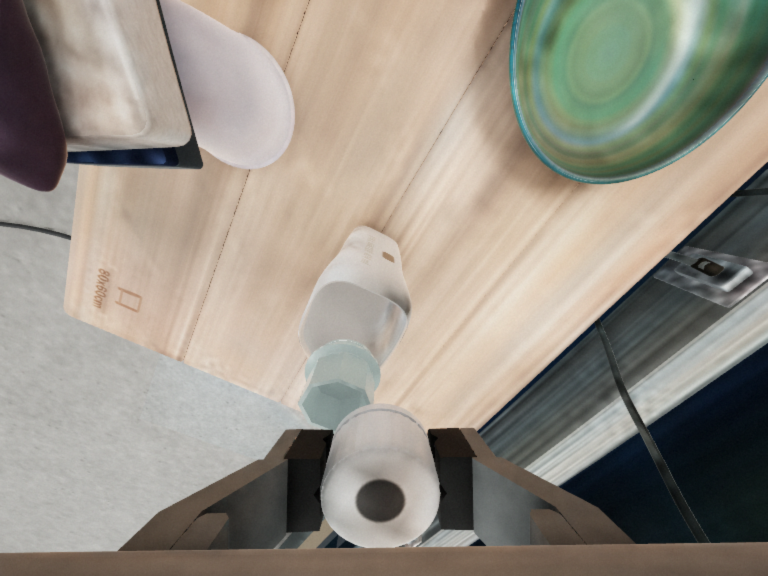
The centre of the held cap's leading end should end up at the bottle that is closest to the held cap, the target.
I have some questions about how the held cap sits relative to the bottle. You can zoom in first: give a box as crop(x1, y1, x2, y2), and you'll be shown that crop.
crop(230, 306, 500, 576)
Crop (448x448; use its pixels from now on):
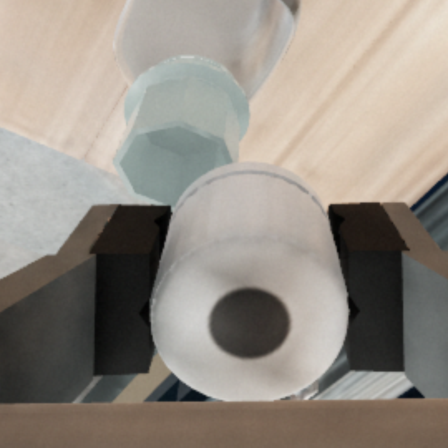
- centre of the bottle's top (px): (175, 169)
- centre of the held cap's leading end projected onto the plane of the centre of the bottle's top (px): (250, 194)
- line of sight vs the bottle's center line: 50°
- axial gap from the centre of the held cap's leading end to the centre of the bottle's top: 8.6 mm
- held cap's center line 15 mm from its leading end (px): (249, 308)
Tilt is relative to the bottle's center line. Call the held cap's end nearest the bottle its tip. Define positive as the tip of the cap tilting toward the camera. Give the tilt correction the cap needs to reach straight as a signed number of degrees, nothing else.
14
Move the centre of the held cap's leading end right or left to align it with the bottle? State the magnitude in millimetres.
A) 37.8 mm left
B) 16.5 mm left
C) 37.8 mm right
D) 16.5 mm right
B
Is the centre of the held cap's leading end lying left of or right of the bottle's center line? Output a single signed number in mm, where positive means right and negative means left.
16.5
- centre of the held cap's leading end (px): (249, 233)
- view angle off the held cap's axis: 42°
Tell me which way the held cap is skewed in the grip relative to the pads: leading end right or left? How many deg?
0°
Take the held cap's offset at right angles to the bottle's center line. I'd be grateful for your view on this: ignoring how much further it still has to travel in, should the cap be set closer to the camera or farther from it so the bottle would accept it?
closer
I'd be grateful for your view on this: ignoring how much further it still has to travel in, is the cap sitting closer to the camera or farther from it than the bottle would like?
farther
